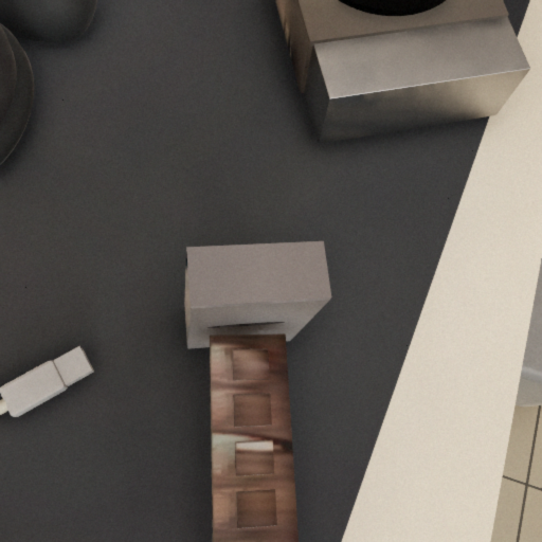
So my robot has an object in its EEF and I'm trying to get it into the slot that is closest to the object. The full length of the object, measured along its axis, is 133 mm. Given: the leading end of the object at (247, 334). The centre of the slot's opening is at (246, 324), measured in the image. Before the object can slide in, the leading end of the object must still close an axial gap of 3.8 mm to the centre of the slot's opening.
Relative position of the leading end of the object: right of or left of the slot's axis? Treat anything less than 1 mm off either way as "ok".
ok

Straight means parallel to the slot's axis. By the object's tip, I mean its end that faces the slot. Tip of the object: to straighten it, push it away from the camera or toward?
Toward

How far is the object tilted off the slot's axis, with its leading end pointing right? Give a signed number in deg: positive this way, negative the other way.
3

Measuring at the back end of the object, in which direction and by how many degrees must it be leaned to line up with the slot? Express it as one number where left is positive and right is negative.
-3°

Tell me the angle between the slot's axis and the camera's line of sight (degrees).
78°

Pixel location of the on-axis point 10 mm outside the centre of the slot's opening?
(249, 351)

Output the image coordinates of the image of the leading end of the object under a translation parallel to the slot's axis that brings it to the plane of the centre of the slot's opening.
(246, 324)

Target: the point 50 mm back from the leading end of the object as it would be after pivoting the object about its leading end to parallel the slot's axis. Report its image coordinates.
(261, 479)

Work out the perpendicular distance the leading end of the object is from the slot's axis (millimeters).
0 mm
